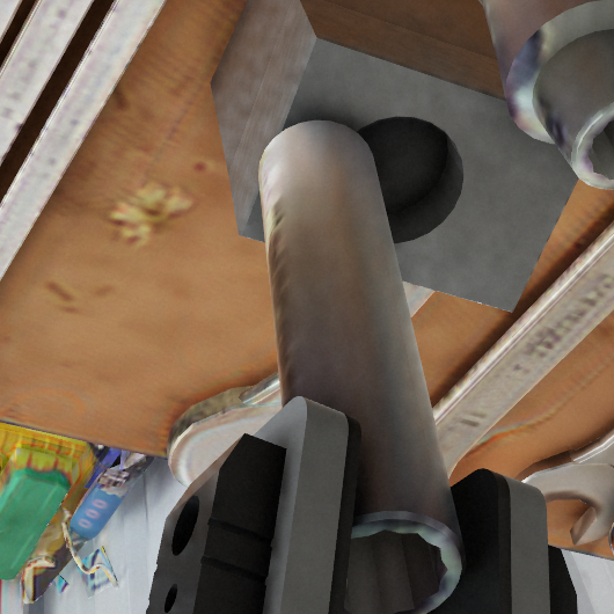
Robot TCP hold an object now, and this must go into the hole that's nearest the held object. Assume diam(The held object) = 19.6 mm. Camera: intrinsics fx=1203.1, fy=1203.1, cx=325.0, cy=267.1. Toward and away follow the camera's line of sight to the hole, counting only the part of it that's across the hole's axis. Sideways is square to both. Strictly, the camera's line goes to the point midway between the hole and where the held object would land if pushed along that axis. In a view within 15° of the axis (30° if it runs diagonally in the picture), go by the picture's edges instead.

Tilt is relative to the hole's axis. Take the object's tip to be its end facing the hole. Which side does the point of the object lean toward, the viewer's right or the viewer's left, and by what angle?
The viewer's right, 5.1°

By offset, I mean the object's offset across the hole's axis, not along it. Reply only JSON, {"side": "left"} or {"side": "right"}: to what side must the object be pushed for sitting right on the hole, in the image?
{"side": "right"}

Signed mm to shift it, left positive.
-12 mm

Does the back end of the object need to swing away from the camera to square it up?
No

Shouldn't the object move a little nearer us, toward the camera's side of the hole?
No

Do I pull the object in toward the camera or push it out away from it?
Push it out away from the camera, 8 mm.
